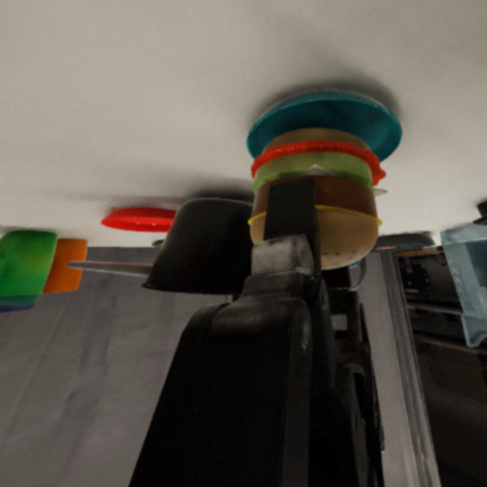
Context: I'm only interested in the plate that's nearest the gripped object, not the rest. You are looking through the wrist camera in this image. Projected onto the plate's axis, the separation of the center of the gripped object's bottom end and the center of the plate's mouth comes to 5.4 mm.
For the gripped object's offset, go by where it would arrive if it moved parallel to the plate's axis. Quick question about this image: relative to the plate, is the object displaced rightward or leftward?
It's displaced leftward.
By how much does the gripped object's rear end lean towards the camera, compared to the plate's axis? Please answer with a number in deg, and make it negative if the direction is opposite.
2
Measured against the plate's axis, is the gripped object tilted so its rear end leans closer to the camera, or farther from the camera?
Closer
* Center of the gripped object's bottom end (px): (319, 158)
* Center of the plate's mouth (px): (325, 150)
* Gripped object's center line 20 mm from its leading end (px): (318, 187)
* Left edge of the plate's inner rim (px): (253, 156)
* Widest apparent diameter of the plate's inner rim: 150 px
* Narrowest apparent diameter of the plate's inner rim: 77 px
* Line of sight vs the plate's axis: 61°
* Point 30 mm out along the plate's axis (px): (329, 194)
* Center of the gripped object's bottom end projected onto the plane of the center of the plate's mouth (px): (318, 151)
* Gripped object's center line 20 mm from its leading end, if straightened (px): (321, 187)
